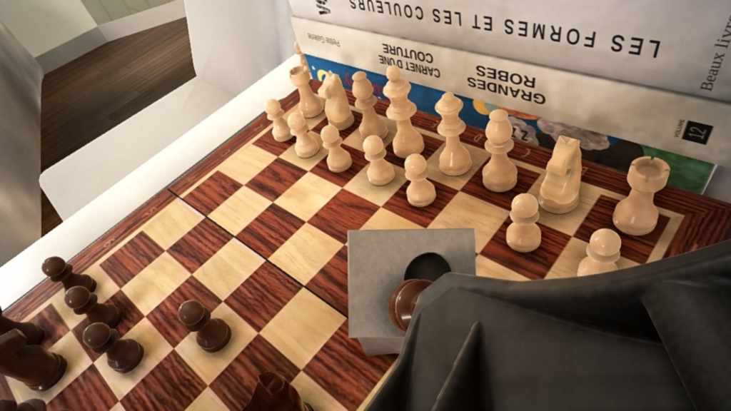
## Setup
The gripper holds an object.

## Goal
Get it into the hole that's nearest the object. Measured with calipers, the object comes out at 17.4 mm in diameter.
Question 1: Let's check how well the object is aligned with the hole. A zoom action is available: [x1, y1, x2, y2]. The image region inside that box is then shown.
[330, 190, 510, 370]
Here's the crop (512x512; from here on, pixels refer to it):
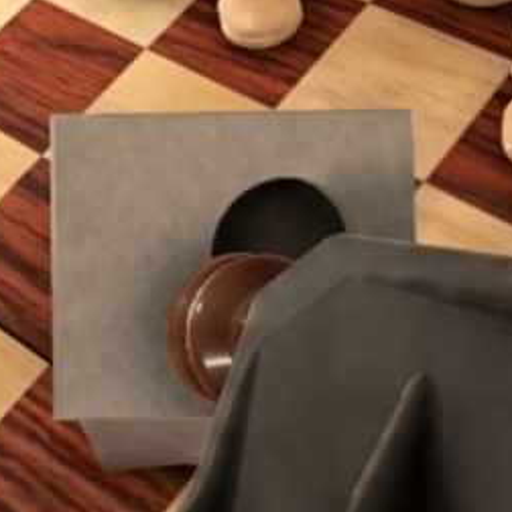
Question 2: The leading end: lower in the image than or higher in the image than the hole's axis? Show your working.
Leading end at (236, 330), hole at (290, 256)
Gap along the axis ≈ 6.3 mm
Pushed straight in, it lands at (232, 322)
Its miss has a component of 65.8 px down in the image
Scale that way ≈ 8.54 px/mm
Offset = 65.8 / 8.54 = 7.7 mm
Answer: lower
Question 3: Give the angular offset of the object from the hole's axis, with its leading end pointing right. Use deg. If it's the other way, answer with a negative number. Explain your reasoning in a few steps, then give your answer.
Leading end at (236, 330)
10 mm back along its center line: (277, 338)
If it were straight, that would be at (244, 343)
The difference has a component of 33.6 px right
At about 9.5 px/mm, that's 33.6 / 9.5 = 3.5 mm
Its tail end leans asin(3.5 / 10) = 20° that way, so its leading end points left
Answer: -20
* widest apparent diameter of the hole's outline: 161 px
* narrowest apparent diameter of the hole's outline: 157 px
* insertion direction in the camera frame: [0.02, 0.08, 1.00]
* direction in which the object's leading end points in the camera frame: [-0.33, 0.12, 0.93]
